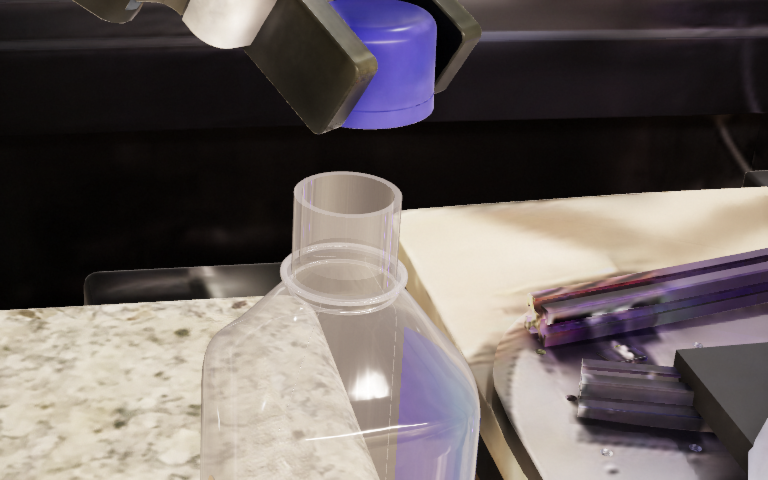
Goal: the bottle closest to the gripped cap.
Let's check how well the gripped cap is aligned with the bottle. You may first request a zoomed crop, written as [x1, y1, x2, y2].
[190, 0, 500, 310]
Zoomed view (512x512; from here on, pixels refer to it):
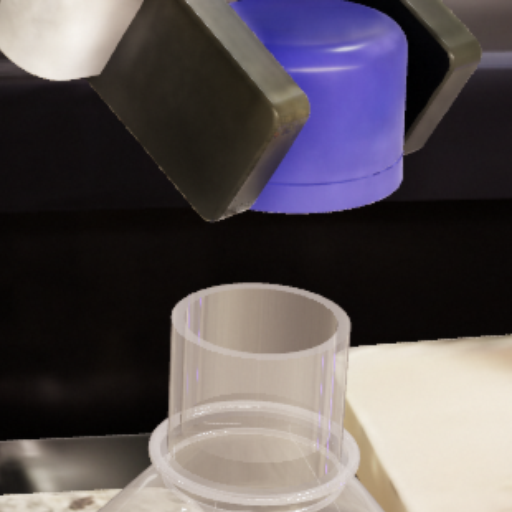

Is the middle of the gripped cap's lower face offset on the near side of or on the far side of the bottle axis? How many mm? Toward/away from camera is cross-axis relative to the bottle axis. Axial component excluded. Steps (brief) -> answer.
Leading end at (293,176), bottle at (261,320)
Gap along the axis ≈ 21.1 mm
Pushed straight on, it lands at (284,315)
Its miss has a component of 5.7 px to the far side
Scale that way ≈ 3.01 px/mm
Offset = 5.7 / 3.01 = 1.9 mm
Answer: 1.9 mm to the far side

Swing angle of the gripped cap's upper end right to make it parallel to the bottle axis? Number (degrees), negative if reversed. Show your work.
Leading end at (293,176)
20 mm back along its center line: (295,35)
If it were straight, that would be at (302,38)
The difference has a component of 6.9 px left
At about 7.46 px/mm, that's 6.9 / 7.46 = 0.9 mm
Its upper end leans asin(0.9 / 20) = 3° that way, so its leading end points right
Answer: 3

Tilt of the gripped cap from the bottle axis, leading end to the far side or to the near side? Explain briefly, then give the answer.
If it were straight, the gripped cap would be seen about 68° from end-on
It's seen about 71° from end-on
Its upper end leans 71 - 68 = 3° to the far side, so its leading end points to the near side
Answer: Near side

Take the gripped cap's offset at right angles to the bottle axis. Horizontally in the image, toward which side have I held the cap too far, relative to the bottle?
The right.
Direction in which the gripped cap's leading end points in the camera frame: [-0.02, 0.91, 0.41]
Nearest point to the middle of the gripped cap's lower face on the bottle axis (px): (269,180)
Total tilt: 4 degrees
